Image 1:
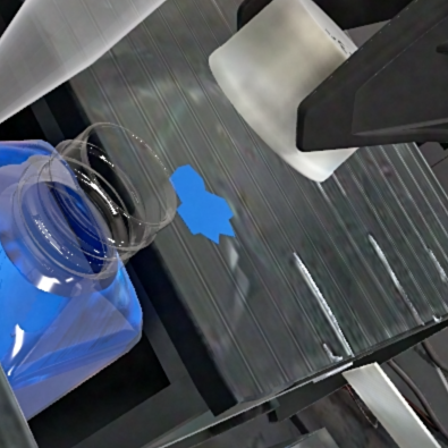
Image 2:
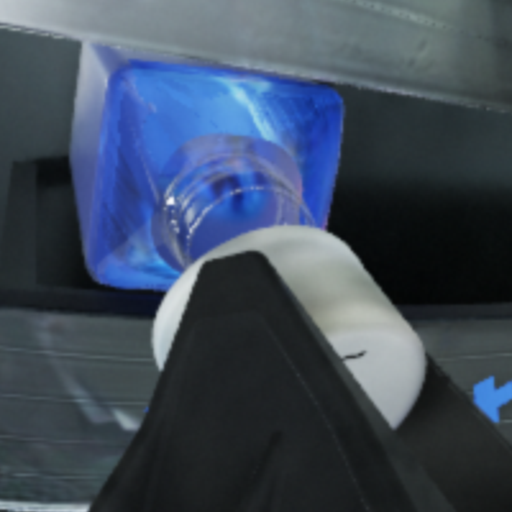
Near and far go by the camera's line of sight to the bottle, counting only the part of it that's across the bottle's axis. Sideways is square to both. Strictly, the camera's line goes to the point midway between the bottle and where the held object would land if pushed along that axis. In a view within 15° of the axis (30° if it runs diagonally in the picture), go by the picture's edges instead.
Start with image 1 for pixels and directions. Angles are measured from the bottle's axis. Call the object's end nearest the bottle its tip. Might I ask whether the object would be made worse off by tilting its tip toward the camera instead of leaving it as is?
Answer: Yes

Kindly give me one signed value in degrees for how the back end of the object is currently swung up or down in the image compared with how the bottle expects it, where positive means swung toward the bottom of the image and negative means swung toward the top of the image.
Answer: -3.8°

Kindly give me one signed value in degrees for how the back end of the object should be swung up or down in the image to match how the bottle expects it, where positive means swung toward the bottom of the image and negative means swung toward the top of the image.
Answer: +3.8°

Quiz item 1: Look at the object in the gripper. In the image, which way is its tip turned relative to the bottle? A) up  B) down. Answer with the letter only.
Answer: B

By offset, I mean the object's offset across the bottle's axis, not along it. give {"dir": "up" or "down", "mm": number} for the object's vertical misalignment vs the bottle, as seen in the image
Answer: {"dir": "down", "mm": 10.6}

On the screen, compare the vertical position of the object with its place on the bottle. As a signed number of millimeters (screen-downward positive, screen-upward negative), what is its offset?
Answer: +10.6 mm

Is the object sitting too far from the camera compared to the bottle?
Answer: No
